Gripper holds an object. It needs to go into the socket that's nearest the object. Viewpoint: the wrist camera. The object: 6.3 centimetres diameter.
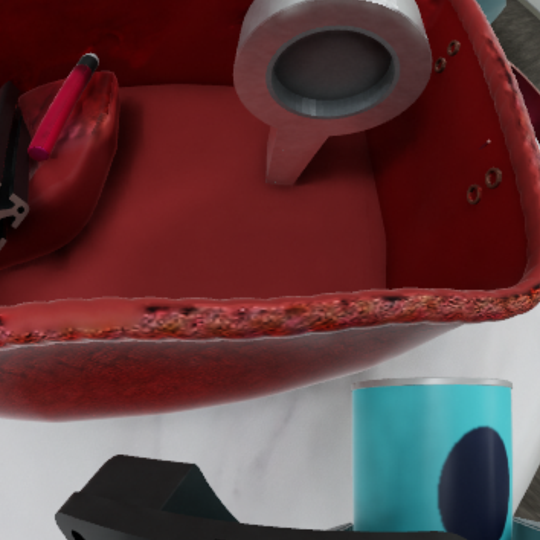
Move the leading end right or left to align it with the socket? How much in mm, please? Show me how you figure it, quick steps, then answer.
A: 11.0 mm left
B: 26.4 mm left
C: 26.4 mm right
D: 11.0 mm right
Leading end at (431, 385), socket at (333, 77)
Gap along the axis ≈ 161.4 mm
Pushed straight in, it lands at (383, 77)
Its miss has a component of 50.1 px right
Scale that way ≈ 1.9 px/mm
Offset = 50.1 / 1.9 = 26.4 mm
Answer: B

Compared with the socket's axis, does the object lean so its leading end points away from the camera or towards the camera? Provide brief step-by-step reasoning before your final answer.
If it were straight, the object would be seen about 89° from end-on
It's seen about 85° from end-on
Its rear end leans 89 - 85 = 4° towards the camera, so its leading end points away from the camera
Answer: Away

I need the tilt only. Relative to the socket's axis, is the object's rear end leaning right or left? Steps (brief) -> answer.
Leading end at (431, 385)
50 mm back along its center line: (432, 511)
If it were straight, that would be at (450, 508)
The difference has a component of 17.9 px left
At about 2.53 px/mm, that's 17.9 / 2.53 = 7.1 mm
Its rear end leans asin(7.1 / 50) = 8° that way, so its leading end points right
Answer: Left

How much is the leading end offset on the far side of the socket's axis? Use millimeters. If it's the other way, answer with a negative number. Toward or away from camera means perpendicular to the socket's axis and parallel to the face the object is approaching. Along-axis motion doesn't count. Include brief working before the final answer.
Leading end at (431, 385), socket at (333, 77)
Gap along the axis ≈ 161.4 mm
Pushed straight in, it lands at (383, 77)
Its miss has a component of 6.9 px away from the camera
Scale that way ≈ 1.29 px/mm
Offset = 6.9 / 1.29 = 5.3 mm
Answer: 5.3

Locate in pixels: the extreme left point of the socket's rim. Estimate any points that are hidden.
(272, 88)

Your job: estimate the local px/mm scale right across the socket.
1.9

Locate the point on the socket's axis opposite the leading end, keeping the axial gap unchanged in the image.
(363, 395)
